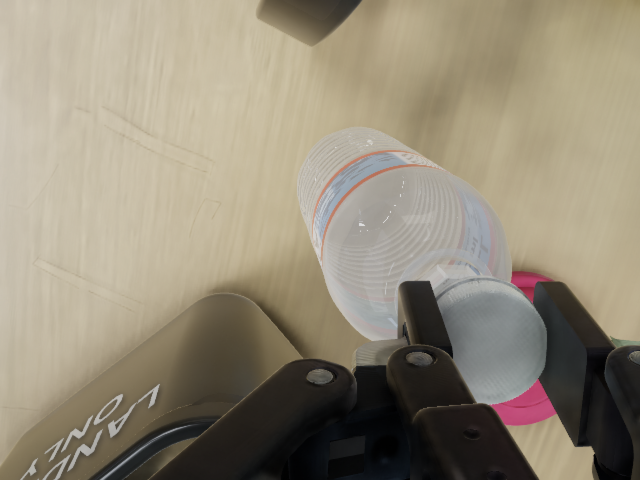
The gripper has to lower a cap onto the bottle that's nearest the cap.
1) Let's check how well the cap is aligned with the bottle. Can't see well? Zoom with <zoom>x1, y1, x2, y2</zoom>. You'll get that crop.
<zoom>330, 180, 580, 430</zoom>
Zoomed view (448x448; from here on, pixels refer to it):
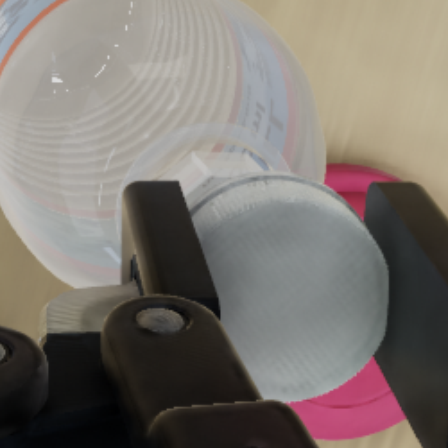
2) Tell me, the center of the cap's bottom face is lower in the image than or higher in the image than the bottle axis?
higher
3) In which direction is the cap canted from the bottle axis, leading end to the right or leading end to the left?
right
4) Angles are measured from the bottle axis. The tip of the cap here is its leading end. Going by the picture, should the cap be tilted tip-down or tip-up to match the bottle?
tip-up
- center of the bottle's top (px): (226, 234)
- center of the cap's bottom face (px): (266, 272)
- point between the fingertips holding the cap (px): (266, 246)
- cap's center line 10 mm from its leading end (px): (281, 297)
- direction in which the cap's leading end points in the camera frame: [0.03, -0.19, 0.98]
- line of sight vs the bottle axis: 27.5°
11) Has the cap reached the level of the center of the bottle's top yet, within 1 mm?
no
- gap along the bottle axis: 26 mm
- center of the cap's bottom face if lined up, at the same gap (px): (282, 304)
